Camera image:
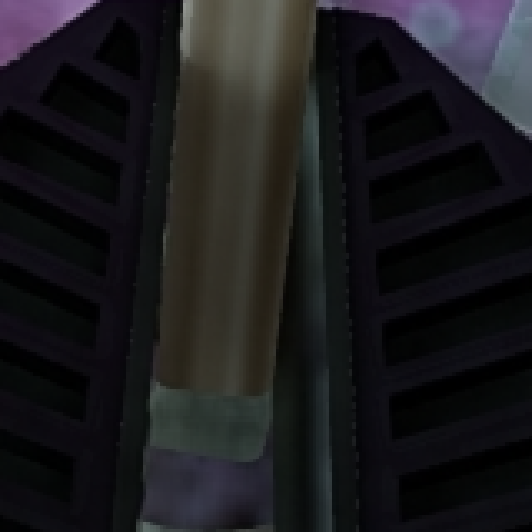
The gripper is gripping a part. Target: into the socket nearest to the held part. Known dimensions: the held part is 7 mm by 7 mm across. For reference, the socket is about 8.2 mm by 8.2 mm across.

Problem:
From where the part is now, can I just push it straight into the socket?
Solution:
Not yet. Turn the part 6° clockwise, as seen from its rear end. Then guide it straight in.
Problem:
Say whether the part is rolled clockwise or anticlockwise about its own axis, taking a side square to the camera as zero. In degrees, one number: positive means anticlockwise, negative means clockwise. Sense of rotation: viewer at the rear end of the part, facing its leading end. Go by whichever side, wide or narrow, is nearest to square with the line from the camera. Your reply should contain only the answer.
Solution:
-2
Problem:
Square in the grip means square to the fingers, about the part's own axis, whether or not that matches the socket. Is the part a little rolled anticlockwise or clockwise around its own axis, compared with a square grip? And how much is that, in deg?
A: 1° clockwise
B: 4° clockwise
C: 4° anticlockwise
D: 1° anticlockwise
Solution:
B
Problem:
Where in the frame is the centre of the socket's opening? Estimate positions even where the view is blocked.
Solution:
(205, 405)
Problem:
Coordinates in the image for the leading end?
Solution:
(214, 377)
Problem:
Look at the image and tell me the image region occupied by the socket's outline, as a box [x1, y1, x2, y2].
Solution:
[123, 348, 282, 465]
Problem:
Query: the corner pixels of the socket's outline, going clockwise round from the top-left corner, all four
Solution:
(153, 348), (282, 371), (259, 465), (123, 441)
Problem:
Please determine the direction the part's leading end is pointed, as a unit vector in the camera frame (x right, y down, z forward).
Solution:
[-0.13, 0.81, 0.57]
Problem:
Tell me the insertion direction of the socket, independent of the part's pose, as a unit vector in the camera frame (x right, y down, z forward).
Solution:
[-0.13, 0.82, 0.56]
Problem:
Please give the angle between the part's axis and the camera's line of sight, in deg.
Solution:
46°
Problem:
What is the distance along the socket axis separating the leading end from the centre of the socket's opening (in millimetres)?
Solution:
2.3 mm
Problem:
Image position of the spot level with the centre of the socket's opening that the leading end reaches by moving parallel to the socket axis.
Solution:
(211, 405)
